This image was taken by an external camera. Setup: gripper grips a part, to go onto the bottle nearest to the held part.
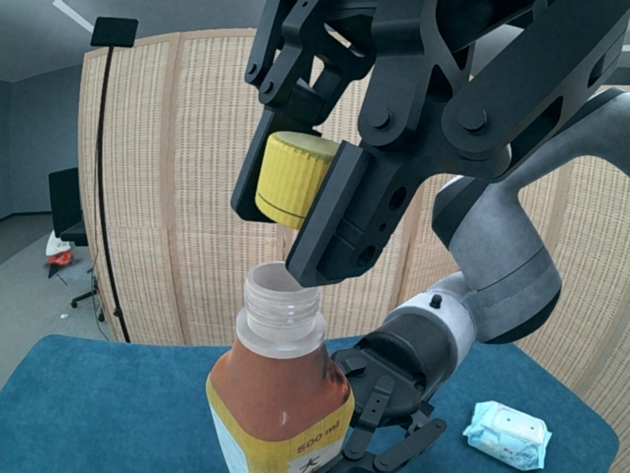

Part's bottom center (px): (303, 209)
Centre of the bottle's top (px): (283, 275)
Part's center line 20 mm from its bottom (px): (320, 148)
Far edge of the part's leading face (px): (304, 192)
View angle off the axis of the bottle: 64 deg
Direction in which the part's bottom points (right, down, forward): [-0.26, 0.84, 0.47]
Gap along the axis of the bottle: 23.3 mm
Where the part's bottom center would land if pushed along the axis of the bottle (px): (298, 275)
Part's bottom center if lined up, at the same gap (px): (287, 208)
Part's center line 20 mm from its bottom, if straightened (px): (308, 145)
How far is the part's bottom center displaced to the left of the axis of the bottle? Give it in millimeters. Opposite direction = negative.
-5.1
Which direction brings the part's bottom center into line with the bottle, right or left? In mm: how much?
Left, 5.1 mm
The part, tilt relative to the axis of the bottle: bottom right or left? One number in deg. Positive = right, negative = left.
-9
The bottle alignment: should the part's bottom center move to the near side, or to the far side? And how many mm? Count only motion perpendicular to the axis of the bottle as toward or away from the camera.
Near side, 0.9 mm
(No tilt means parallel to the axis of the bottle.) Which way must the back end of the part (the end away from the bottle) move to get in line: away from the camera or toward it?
Away from the camera
